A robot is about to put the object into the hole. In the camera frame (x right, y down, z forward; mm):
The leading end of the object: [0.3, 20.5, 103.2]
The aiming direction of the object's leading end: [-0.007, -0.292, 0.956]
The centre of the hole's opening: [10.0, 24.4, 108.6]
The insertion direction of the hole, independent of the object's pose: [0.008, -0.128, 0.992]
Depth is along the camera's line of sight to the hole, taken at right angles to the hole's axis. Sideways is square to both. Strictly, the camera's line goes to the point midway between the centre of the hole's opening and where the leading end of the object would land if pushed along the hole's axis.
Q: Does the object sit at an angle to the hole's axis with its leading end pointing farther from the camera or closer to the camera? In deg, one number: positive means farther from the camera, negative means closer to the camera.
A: -10
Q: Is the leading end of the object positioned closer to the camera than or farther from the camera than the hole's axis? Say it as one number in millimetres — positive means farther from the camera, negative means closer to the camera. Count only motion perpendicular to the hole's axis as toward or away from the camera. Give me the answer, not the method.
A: -5.7
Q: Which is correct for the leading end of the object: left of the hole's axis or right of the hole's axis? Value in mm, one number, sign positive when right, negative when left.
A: -9.0
